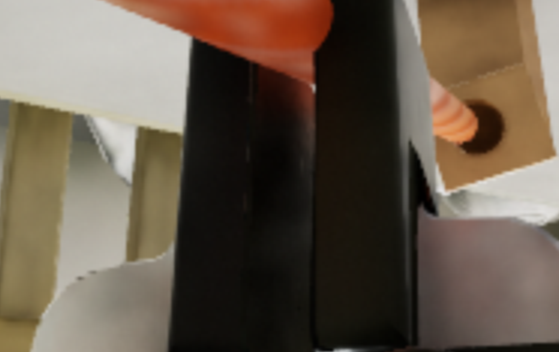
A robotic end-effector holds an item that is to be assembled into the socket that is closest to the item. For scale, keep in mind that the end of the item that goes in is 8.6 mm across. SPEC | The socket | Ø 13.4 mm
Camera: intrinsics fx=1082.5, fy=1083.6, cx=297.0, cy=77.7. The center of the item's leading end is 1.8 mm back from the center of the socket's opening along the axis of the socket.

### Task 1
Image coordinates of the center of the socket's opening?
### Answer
(475, 126)

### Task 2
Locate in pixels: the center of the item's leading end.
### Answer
(459, 124)

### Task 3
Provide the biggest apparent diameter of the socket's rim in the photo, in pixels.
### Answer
57 px

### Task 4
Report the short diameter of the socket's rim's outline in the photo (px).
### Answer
56 px

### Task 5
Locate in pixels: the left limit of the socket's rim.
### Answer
(446, 126)

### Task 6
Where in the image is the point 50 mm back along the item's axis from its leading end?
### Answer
(435, 110)

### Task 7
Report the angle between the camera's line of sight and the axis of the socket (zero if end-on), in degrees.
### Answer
4 deg

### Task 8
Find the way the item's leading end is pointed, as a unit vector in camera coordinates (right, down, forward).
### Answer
[0.24, 0.10, 0.97]

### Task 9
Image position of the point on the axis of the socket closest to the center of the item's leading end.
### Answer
(475, 126)

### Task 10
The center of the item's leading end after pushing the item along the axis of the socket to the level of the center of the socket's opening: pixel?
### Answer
(459, 124)

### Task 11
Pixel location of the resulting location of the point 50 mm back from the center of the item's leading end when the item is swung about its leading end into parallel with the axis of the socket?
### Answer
(441, 112)

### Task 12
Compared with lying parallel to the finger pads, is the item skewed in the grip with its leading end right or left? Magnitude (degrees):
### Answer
Right, 1 deg

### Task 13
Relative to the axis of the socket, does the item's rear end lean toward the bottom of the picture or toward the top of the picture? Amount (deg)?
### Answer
Up, 1 deg

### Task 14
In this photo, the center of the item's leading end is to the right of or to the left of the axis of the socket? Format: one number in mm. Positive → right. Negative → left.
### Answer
-3.7

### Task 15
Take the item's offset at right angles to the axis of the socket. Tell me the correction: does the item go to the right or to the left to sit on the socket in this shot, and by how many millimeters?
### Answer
To the right, 3.7 millimeters

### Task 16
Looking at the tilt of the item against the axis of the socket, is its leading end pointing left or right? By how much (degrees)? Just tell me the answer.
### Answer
Right, 1 deg
